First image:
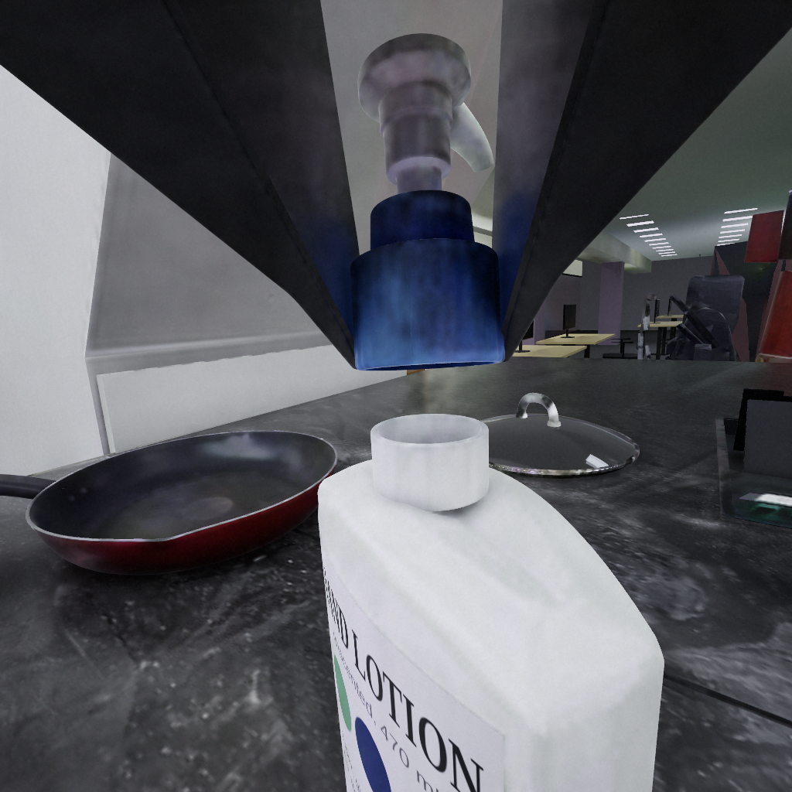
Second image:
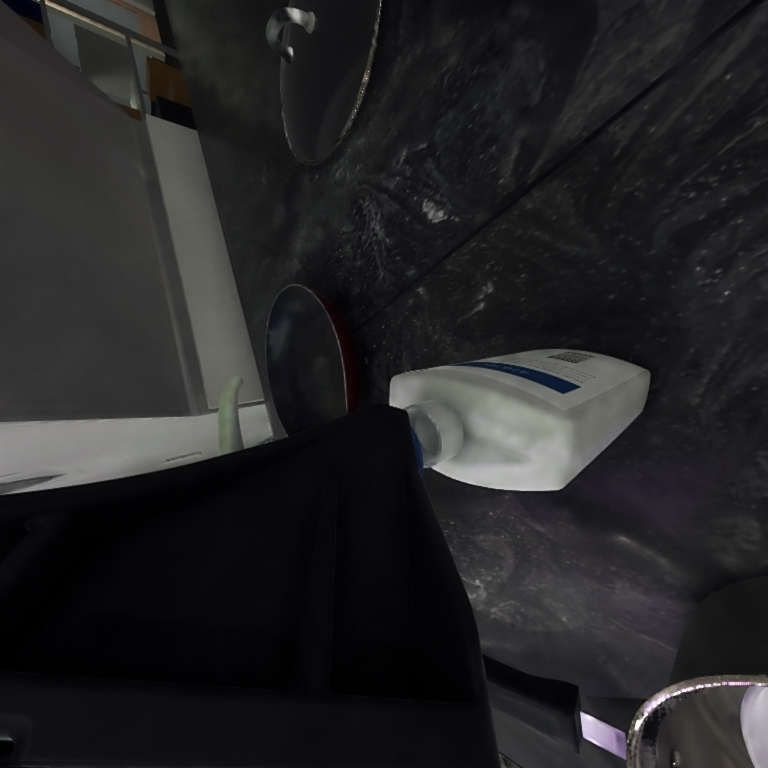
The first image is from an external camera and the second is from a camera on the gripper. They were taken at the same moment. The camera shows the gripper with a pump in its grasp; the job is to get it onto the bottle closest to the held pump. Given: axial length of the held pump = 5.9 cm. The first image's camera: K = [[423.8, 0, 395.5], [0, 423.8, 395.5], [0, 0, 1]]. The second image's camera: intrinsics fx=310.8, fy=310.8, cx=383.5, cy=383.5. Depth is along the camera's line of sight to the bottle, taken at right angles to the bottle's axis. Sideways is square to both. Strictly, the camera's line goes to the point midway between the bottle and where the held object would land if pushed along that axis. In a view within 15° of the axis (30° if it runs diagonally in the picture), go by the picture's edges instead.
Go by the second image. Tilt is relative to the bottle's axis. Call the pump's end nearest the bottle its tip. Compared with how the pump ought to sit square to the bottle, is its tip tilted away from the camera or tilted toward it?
Toward it
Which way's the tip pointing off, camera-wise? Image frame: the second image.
Toward the camera.
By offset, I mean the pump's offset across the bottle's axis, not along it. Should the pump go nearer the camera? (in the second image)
No
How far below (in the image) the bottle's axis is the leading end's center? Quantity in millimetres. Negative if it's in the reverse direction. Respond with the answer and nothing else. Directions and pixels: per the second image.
4
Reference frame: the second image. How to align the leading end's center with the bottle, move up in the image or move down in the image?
up
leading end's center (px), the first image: (429, 366)
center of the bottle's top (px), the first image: (428, 427)
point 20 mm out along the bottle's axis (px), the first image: (425, 338)
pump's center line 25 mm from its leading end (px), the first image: (423, 244)
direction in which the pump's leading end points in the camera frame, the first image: [0.05, 1.00, 0.03]
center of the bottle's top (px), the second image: (416, 436)
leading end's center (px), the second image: (399, 455)
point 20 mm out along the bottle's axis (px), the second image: (379, 450)
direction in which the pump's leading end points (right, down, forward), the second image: [0.85, -0.04, 0.53]
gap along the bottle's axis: 15 mm
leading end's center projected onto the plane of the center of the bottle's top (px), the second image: (425, 445)
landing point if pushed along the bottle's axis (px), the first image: (431, 434)
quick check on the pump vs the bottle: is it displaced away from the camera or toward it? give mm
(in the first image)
toward the camera, 5 mm
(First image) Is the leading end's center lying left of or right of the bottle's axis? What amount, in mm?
right, 1 mm
